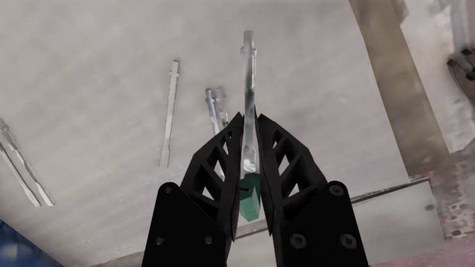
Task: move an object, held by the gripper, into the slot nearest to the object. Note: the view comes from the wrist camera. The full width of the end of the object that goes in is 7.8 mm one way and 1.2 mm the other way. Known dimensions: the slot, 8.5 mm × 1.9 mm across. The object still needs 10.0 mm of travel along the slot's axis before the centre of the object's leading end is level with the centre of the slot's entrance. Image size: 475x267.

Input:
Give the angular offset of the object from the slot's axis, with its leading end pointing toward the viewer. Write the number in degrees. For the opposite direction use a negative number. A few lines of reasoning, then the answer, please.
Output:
Leading end at (249, 171)
50 mm back along its center line: (249, 111)
If it were straight, that would be at (238, 130)
The difference has a component of 17.9 px away from the viewer
At about 1.62 px/mm, that's 17.9 / 1.62 = 11.0 mm
Its tail end leans asin(11.0 / 50) = 13° that way, so its leading end points toward the viewer
Answer: 13
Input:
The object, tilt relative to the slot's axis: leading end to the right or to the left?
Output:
left
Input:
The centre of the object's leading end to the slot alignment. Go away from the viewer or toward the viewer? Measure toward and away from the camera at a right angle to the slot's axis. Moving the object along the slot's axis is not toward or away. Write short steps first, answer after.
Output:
Leading end at (249, 171), slot at (242, 189)
Gap along the axis ≈ 10.0 mm
Pushed straight in, it lands at (250, 177)
Its miss has a component of 8.9 px away from the viewer
Scale that way ≈ 1.42 px/mm
Offset = 8.9 / 1.42 = 6.3 mm
Answer: toward
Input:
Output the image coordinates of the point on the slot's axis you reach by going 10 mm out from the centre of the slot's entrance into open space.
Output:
(240, 183)
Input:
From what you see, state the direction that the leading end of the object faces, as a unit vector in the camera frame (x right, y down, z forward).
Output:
[0.03, 0.71, 0.70]
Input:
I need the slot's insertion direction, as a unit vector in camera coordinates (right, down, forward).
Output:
[0.14, 0.51, 0.85]
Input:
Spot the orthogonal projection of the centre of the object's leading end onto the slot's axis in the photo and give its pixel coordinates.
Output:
(240, 183)
